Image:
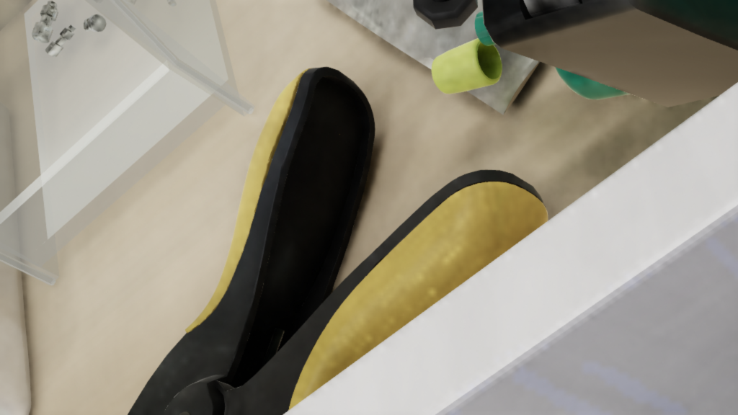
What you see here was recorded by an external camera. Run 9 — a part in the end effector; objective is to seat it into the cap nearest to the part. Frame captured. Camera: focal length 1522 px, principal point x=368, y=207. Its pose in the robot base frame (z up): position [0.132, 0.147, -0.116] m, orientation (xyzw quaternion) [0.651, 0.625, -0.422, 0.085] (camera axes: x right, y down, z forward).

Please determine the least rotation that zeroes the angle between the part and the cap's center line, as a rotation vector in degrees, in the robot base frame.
[1, 0, 4]
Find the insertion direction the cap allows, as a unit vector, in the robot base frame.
[0.00, -1.00, 0.02]
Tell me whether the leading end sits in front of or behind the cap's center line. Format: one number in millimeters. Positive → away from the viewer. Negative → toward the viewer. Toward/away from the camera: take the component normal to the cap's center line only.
-0.9
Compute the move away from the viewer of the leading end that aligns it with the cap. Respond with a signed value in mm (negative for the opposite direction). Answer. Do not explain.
0.9
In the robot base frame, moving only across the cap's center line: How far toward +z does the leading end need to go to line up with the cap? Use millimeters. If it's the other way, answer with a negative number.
-5.6
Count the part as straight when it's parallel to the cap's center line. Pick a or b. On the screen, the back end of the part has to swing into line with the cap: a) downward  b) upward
b
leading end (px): x=485, y=28
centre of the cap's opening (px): x=489, y=60
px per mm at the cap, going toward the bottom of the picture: 4.1
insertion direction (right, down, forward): [-0.75, 0.20, 0.63]
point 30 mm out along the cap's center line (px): x=593, y=26
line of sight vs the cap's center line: 57 degrees
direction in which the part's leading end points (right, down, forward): [-0.75, 0.14, 0.64]
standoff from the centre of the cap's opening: 2.3 mm
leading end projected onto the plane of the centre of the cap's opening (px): x=477, y=31
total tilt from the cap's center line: 4 degrees
